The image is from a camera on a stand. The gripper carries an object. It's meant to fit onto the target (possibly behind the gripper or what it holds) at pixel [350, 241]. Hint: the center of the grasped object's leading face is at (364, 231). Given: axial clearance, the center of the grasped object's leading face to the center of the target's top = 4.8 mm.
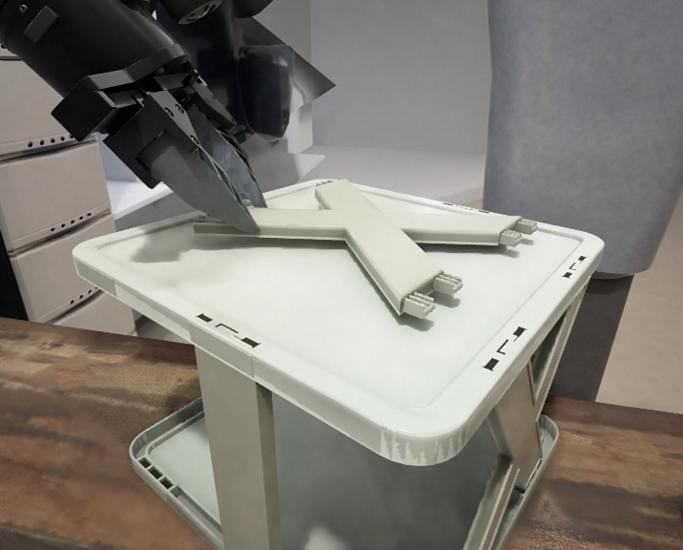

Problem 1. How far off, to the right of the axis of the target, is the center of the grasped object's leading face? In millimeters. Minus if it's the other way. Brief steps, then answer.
Leading end at (364, 231), target at (350, 241)
Gap along the axis ≈ 4.8 mm
Pushed straight on, it lands at (363, 238)
Its miss has a component of 13.3 px right
Scale that way ≈ 1.56 px/mm
Offset = 13.3 / 1.56 = 8.5 mm
=> +8.5

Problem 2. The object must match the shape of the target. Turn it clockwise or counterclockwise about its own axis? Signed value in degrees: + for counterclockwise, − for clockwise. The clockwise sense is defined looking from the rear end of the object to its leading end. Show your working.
Across its leading end, its midline runs from (272, 205) to (490, 268)
Matched to the target, that would run from (271, 205) to (490, 268)
So it's rolled about 0°
=> 0

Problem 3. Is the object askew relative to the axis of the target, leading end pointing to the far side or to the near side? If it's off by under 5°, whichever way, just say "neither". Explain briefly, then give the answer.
If it were straight, the object would be seen about 70° from end-on
It's seen about 70° from end-on
Its rear end leans 70 - 70 = 0°
=> neither

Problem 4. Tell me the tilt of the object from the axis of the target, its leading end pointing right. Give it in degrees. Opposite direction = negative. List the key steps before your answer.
Leading end at (364, 231)
10 mm back along its center line: (364, 216)
If it were straight, that would be at (364, 216)
The difference has a component of 0.1 px right
At about 1.58 px/mm, that's 0.1 / 1.58 = 0.1 mm
Its rear end leans asin(0.1 / 10) = 1° that way, so its leading end points left
=> -1

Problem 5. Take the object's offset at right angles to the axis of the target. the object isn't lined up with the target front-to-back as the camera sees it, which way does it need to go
forward, toward the camera

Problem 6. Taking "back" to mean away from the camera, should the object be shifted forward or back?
forward
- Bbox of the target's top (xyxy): [58, 176, 611, 455]
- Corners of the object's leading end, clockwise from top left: (184, 231), (336, 186), (536, 232), (420, 323)
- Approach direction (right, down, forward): [-0.02, 0.90, 0.43]
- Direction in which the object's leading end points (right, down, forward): [-0.02, 0.90, 0.43]
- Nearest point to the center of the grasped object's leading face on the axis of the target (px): (350, 234)
